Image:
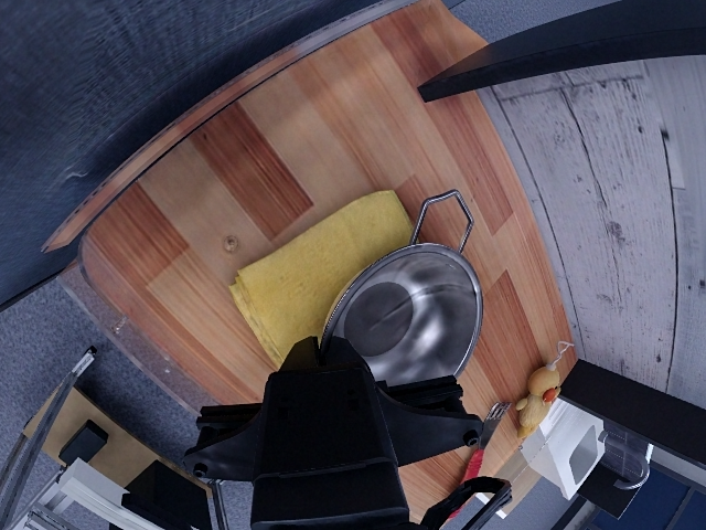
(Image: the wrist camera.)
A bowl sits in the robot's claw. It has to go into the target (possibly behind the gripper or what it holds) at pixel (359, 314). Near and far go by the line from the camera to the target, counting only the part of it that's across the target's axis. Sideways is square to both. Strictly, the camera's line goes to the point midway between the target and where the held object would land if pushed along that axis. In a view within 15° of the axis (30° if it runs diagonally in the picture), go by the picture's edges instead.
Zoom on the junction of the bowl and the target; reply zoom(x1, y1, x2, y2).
zoom(180, 160, 510, 490)
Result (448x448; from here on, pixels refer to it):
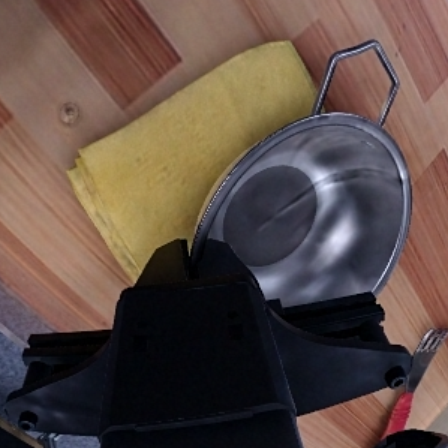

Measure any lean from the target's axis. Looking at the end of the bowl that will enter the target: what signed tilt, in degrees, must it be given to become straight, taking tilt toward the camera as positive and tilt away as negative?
-6°

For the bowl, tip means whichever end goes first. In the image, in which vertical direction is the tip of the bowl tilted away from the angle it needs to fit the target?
Up

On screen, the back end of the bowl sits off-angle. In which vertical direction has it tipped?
Down

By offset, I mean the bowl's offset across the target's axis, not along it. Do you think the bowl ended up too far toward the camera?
No

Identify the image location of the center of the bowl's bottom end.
(271, 217)

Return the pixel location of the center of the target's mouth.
(244, 209)

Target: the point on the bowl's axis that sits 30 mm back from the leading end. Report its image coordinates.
(315, 250)

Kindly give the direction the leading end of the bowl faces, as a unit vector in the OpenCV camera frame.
[-0.46, -0.27, 0.84]

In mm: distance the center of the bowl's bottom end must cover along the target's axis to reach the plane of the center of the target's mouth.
5 mm

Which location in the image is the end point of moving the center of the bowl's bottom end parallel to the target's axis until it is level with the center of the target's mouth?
(264, 213)

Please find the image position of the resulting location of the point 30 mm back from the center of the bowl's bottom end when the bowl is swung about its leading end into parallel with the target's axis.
(312, 242)
